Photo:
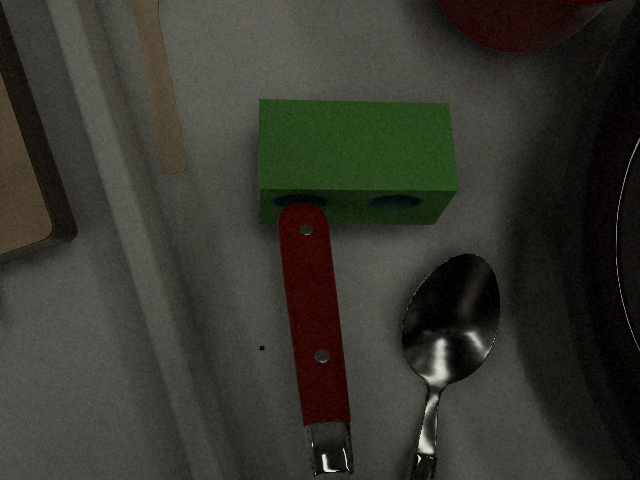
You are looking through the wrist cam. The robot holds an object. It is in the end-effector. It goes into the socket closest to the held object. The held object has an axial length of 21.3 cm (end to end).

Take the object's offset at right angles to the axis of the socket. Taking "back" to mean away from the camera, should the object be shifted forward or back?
back
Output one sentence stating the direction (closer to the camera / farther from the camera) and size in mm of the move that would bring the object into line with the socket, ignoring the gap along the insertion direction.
Move it 3.9 mm farther from the camera.
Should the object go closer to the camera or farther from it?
Farther
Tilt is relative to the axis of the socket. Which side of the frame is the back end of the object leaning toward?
Right
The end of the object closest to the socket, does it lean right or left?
It leans left.
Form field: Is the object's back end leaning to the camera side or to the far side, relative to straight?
The back end leans 18.9° to the camera side.
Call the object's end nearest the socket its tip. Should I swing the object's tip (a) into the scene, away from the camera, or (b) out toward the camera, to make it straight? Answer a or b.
b
